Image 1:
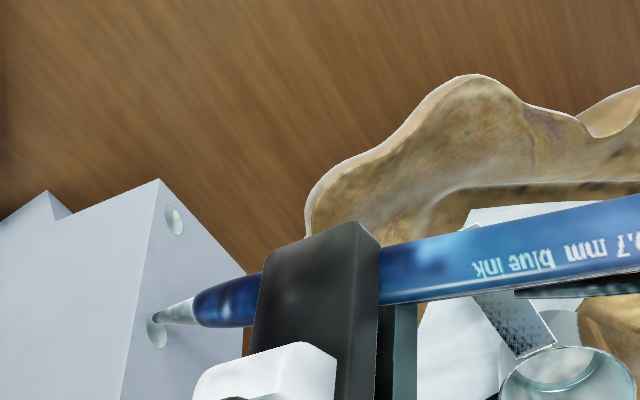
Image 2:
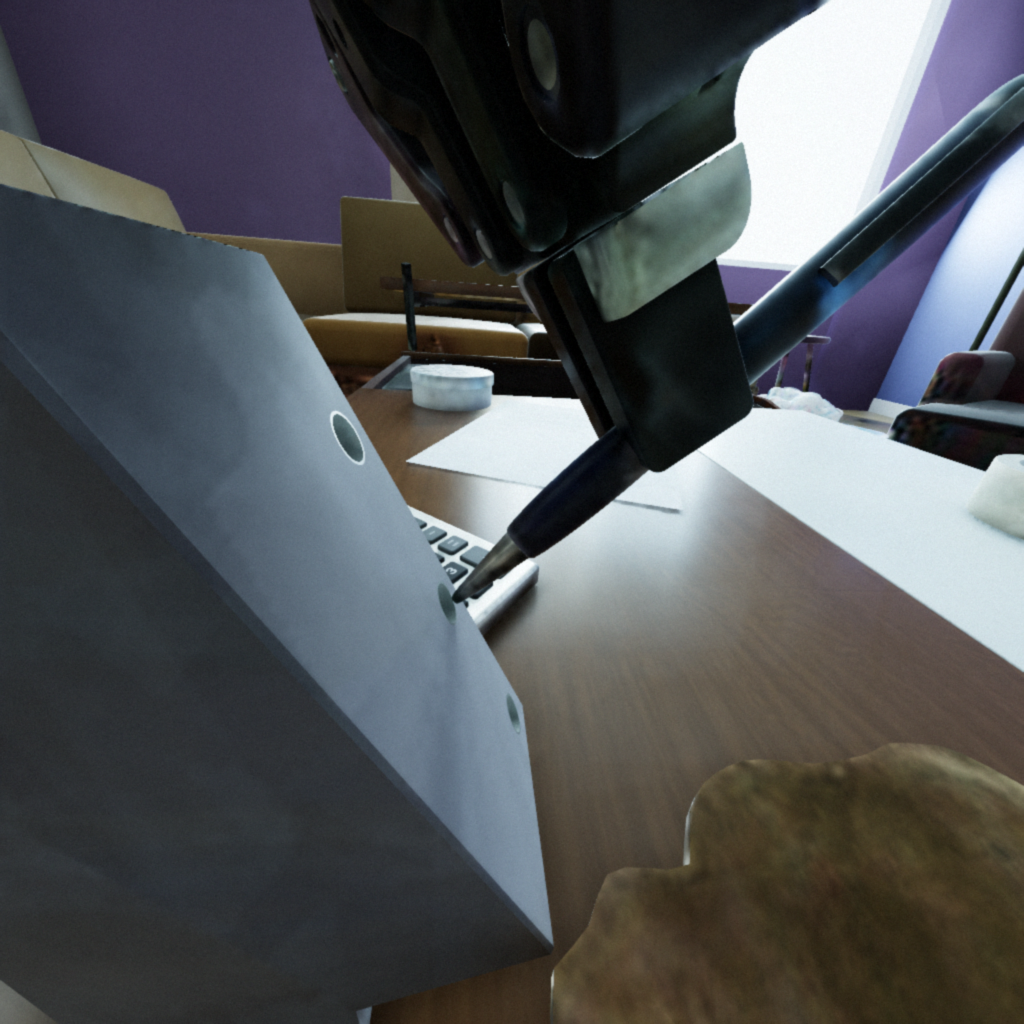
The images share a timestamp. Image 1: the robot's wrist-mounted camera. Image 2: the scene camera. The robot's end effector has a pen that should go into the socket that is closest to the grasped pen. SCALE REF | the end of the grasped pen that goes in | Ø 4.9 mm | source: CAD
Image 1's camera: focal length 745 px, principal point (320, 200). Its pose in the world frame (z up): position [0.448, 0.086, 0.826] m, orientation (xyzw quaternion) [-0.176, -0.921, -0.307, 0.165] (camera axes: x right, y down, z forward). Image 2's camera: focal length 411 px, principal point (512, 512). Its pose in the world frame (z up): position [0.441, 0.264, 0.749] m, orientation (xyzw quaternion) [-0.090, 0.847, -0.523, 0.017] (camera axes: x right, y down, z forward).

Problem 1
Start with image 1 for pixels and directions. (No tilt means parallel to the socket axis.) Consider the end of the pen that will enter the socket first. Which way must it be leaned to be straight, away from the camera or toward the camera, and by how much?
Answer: Toward the camera, 19°
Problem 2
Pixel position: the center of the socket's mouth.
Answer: (157, 330)
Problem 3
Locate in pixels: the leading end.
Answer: (153, 318)
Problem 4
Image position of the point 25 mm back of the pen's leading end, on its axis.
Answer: (231, 305)
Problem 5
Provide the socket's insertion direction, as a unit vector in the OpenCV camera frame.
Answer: [-0.89, 0.34, 0.30]
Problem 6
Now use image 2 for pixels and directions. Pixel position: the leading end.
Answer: (453, 601)
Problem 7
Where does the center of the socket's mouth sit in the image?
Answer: (447, 602)
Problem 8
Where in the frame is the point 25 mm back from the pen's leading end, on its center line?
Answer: (550, 516)
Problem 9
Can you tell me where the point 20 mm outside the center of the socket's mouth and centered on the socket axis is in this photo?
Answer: (546, 565)
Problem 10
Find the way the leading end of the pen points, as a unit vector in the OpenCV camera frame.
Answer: [-0.75, 0.66, 0.07]
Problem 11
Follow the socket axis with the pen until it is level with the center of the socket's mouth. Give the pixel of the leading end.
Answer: (451, 601)
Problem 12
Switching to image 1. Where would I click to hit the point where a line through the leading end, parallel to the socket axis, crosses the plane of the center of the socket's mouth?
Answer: (152, 319)
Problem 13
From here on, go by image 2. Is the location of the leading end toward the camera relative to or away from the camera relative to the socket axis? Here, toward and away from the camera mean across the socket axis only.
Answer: Away
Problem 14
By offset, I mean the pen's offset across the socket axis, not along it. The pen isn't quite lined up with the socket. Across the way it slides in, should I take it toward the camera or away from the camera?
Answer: toward
